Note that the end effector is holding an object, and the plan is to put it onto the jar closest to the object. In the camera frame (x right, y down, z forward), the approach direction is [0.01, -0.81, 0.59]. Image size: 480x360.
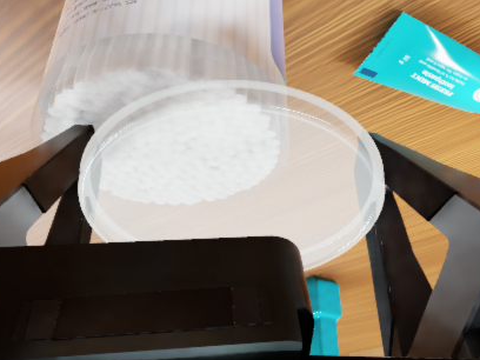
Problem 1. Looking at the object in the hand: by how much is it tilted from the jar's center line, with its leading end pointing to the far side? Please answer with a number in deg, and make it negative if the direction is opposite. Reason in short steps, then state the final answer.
Leading end at (232,190)
10 mm back along its center line: (232,221)
If it were straight, that would be at (231,223)
The difference has a component of 2.2 px to the near side
At about 1.76 px/mm, that's 2.2 / 1.76 = 1.2 mm
Its back end leans asin(1.2 / 10) = 7° that way, so its leading end points to the far side
Answer: +7
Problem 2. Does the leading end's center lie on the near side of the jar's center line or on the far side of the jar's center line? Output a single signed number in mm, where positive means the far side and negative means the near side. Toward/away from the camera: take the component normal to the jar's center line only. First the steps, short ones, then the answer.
Leading end at (232,190), jar at (162,150)
Gap along the axis ≈ 16.9 mm
Pushed straight on, it lands at (233,139)
Its miss has a component of 15.5 px to the near side
Scale that way ≈ 1.92 px/mm
Offset = 15.5 / 1.92 = 8.1 mm
Answer: -8.1
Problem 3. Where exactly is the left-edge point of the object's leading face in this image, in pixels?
(80,181)
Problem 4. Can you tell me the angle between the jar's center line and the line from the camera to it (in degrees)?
57°
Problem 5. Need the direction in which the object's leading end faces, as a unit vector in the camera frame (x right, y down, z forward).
[-0.01, -0.73, 0.68]
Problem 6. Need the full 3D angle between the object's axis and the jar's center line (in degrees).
7°
